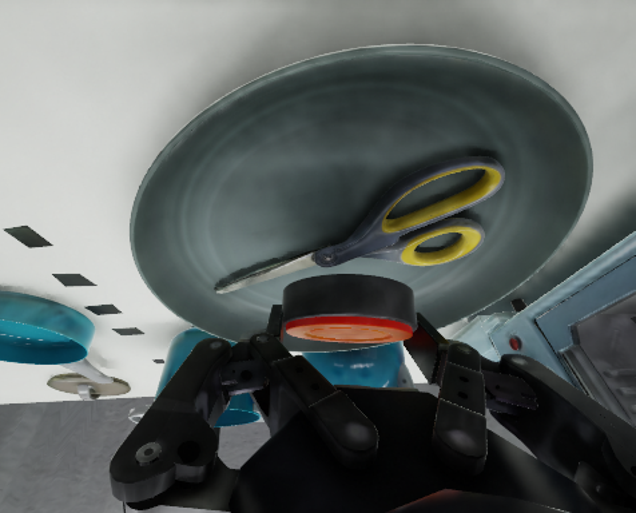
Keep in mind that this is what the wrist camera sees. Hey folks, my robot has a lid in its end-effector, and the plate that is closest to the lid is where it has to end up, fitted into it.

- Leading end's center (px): (346, 294)
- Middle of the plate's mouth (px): (345, 281)
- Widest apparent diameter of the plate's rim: 459 px
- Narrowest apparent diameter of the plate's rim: 282 px
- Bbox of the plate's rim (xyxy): [135, 55, 584, 351]
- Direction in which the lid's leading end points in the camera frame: [0.06, -0.92, 0.39]
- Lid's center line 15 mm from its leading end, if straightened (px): (350, 318)
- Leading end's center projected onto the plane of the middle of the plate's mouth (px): (342, 272)
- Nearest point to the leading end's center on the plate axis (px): (349, 303)
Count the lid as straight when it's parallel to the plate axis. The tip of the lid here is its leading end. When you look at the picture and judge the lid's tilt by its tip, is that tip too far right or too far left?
The tip is too far right.
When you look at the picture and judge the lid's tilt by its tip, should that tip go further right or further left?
The tip should go further left.
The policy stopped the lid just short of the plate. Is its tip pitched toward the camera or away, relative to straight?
Its tip is pitched toward the camera.
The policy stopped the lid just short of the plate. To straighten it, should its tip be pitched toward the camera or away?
Its tip should be pitched away from the camera.
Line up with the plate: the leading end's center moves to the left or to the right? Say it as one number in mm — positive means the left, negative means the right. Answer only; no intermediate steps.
-1
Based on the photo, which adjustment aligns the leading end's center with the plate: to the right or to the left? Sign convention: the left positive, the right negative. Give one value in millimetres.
-1
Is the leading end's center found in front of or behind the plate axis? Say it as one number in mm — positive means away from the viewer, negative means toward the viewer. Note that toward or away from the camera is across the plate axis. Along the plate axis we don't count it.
-11
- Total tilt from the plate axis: 17.0 deg
